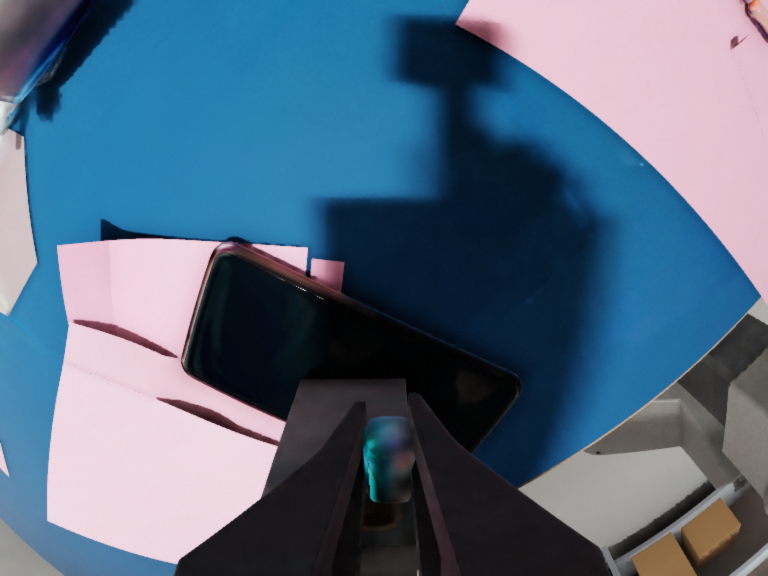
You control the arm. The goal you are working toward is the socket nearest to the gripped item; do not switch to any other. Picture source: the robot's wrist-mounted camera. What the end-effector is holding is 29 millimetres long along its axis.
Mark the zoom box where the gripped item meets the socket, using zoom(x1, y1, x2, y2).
zoom(280, 370, 470, 560)
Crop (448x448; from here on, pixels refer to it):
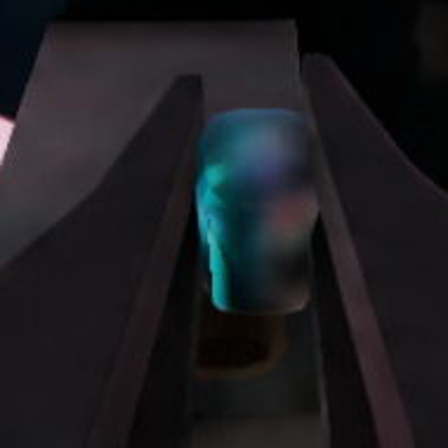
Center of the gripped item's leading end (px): (260, 280)
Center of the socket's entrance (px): (215, 319)
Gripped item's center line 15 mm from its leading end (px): (259, 213)
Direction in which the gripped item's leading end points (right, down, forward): [0.02, 0.92, 0.40]
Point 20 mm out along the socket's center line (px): (207, 221)
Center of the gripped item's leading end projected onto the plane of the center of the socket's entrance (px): (260, 290)
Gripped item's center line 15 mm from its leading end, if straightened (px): (258, 207)
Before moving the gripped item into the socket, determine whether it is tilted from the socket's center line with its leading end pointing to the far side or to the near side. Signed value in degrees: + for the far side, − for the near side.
+4
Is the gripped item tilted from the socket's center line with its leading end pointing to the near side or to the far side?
Far side
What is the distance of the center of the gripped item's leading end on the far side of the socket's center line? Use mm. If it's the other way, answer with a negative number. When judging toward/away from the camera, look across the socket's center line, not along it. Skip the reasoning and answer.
+4.8
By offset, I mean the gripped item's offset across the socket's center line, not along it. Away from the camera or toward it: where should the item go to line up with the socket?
Toward it
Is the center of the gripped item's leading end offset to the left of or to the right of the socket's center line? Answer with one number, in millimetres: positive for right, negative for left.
+6.2
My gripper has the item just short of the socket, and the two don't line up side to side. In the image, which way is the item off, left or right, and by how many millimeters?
Right, 6.2 mm
